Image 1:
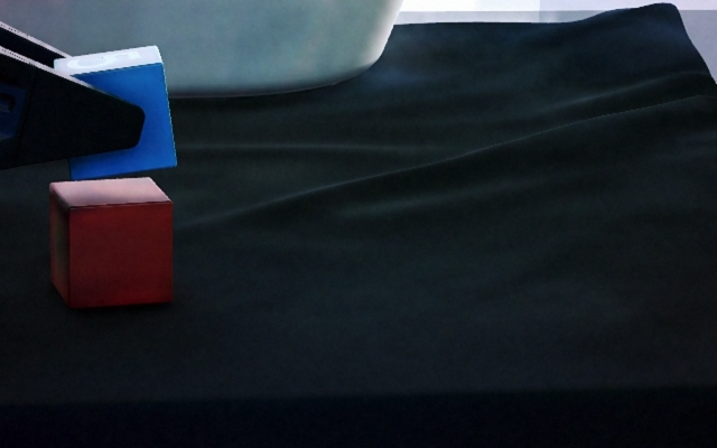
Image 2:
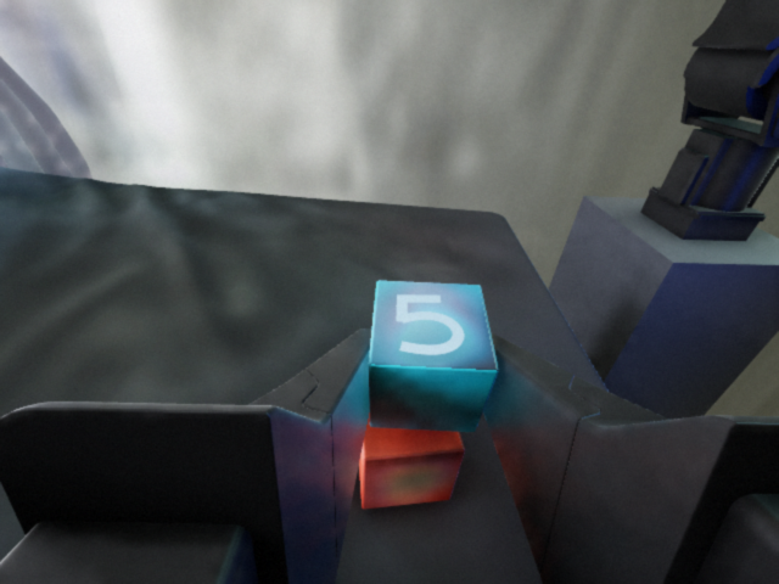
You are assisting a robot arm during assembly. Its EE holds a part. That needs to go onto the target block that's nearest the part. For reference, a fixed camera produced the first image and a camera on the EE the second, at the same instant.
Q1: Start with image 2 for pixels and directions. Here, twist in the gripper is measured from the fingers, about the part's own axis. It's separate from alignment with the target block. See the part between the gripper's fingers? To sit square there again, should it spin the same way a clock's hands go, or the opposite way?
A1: It should spin the opposite way to a clock's hands, by 1.6°.
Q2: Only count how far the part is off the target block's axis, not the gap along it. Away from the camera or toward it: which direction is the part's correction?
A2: Toward the camera.
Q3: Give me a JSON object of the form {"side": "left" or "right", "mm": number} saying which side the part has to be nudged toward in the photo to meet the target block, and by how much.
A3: {"side": "left", "mm": 3}
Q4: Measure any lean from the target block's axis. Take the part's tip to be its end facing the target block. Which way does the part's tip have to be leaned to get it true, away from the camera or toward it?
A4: Toward
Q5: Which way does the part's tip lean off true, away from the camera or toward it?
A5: Away
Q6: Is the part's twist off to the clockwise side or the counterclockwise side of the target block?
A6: clockwise
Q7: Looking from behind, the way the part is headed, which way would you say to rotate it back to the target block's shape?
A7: Counterclockwise.
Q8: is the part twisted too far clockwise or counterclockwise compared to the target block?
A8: clockwise
